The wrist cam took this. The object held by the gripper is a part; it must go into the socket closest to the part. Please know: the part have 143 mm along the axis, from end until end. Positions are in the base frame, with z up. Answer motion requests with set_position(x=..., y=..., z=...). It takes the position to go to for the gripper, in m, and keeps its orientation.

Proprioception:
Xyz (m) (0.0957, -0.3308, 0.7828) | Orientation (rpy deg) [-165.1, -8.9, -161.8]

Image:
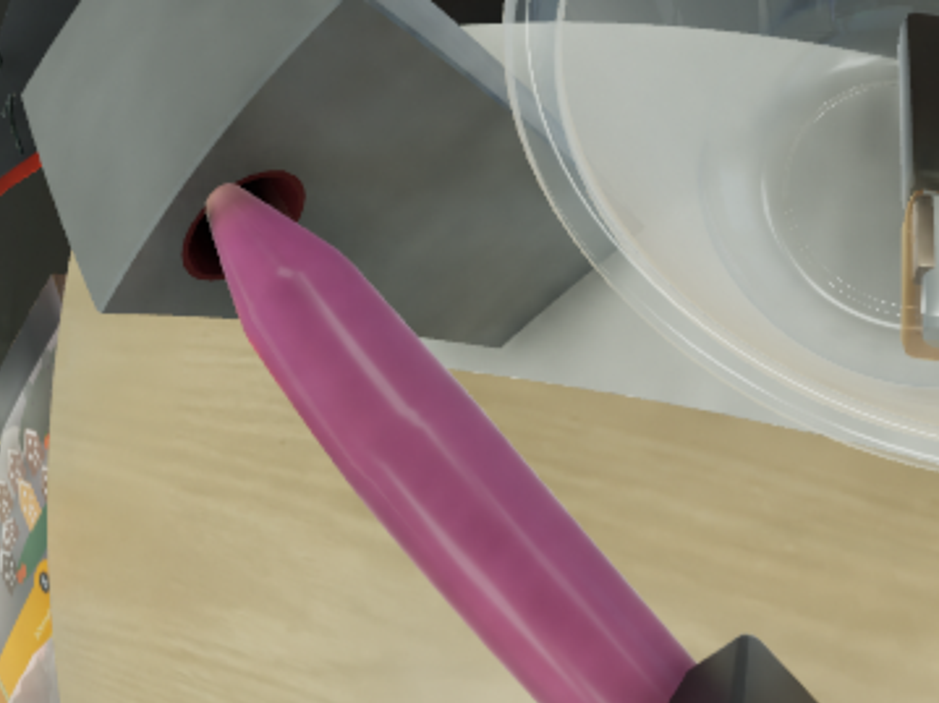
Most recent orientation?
[-165.1, -8.9, -161.8]
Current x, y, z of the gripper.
(0.0957, -0.3308, 0.7828)
